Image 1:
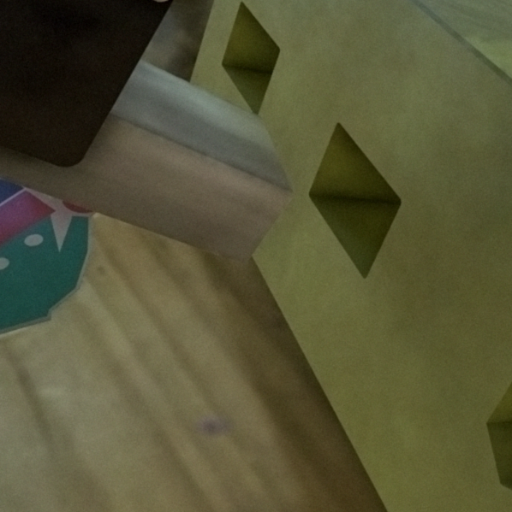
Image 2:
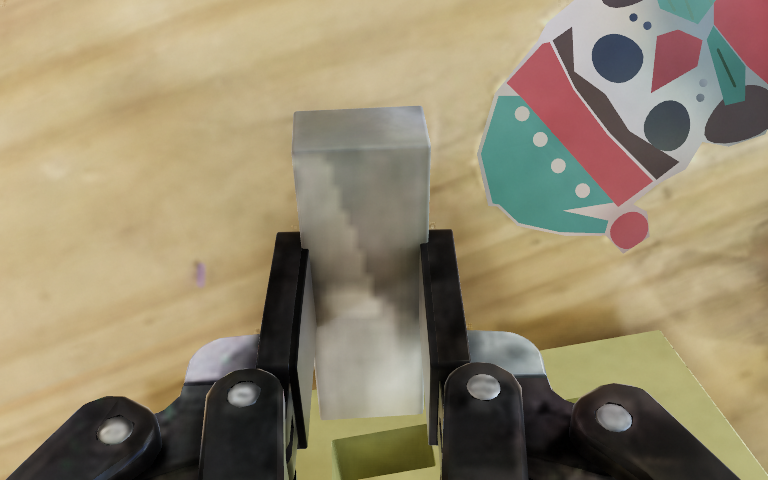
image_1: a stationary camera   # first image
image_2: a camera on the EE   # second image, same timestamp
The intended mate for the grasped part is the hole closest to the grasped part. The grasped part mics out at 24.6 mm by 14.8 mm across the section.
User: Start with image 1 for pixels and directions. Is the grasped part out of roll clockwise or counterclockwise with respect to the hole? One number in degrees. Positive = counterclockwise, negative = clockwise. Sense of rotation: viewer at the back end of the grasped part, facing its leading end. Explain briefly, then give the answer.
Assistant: Across its leading end, its midline runs from (231, 221) to (278, 152)
Matched to the hole, that would run from (231, 222) to (278, 151)
So it's rolled about 1° clockwise
So: -1
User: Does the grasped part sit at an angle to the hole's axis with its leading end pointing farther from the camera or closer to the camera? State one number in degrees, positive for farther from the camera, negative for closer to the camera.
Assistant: 1
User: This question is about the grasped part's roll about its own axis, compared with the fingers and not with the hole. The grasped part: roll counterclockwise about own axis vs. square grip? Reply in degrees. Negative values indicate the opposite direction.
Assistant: 3
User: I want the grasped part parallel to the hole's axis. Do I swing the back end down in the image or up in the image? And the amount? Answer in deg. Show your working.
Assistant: Leading end at (254, 187)
20 mm back along its center line: (142, 141)
If it were straight, that would be at (134, 176)
The difference has a component of 35.5 px up in the image
At about 6.65 px/mm, that's 35.5 / 6.65 = 5.3 mm
Its back end leans asin(5.3 / 20) = 15° that way, so its leading end points down in the image
So: down, 15°
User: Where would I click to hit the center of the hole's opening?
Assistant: (350, 197)
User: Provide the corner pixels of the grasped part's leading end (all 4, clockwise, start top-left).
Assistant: (262, 115), (296, 194), (245, 266), (218, 181)
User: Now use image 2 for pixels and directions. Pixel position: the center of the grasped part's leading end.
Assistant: (370, 394)
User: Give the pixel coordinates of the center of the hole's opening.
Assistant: (381, 452)
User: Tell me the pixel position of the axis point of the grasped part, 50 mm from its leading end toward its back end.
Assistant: (364, 234)
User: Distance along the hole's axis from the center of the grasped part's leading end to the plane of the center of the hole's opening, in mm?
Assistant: 18.7 mm
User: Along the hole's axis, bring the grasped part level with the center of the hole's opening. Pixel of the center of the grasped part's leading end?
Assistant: (382, 452)
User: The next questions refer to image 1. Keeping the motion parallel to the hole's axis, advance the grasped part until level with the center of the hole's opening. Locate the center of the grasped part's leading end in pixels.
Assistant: (350, 196)
